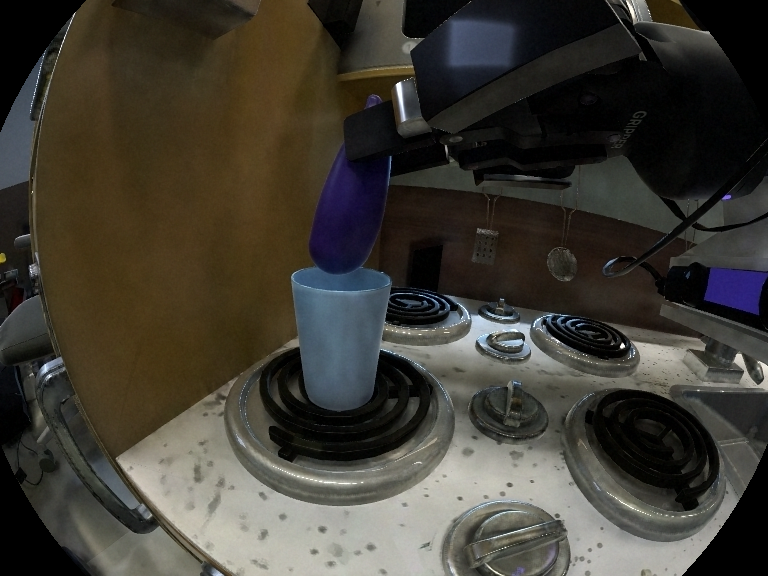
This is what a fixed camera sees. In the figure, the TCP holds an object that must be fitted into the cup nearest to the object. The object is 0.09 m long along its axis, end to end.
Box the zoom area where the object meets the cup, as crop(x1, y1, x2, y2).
crop(210, 120, 410, 320)
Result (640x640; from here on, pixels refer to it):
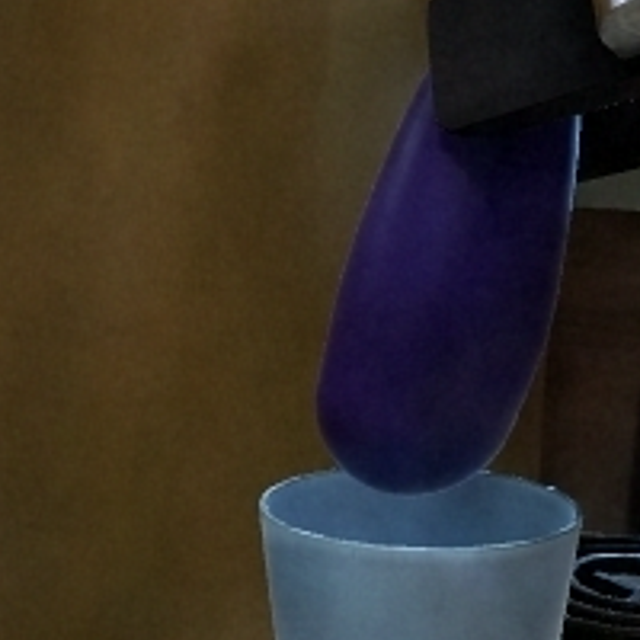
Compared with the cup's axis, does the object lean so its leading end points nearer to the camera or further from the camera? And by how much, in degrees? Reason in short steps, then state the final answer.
If it were straight, the object would be seen about 76° from end-on
It's seen about 72° from end-on
Its rear end leans 76 - 72 = 4° nearer to the camera, so its leading end points further from the camera
Final answer: Further, 4 deg
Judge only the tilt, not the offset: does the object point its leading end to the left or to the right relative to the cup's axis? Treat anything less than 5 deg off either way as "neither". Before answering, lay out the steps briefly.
Leading end at x=390, y=490
50 mm back along its center line: x=475, y=165
If it were straight, that would be at x=408, y=157
The difference has a component of 67.7 px to the right
At about 6.96 px/mm, that's 67.7 / 6.96 = 9.7 mm
Its rear end leans asin(9.7 / 50) = 11° that way, so its leading end points to the left
Final answer: Left
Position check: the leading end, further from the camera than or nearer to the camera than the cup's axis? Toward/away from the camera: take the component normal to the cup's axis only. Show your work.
Leading end at x=390, y=490, cup at x=421, y=500
Gap along the axis ≈ 0.6 mm
Pushed straight in, it lands at x=390, y=494
Its miss has a component of 5.4 px further from the camera
Scale that way ≈ 1.64 px/mm
Offset = 5.4 / 1.64 = 3.3 mm
Final answer: Further
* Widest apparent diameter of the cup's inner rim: 310 px
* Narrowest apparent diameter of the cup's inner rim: 79 px
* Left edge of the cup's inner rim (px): x=267, y=495
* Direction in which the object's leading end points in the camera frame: [-0.28, 0.91, 0.31]
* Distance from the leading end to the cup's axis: 5.8 mm
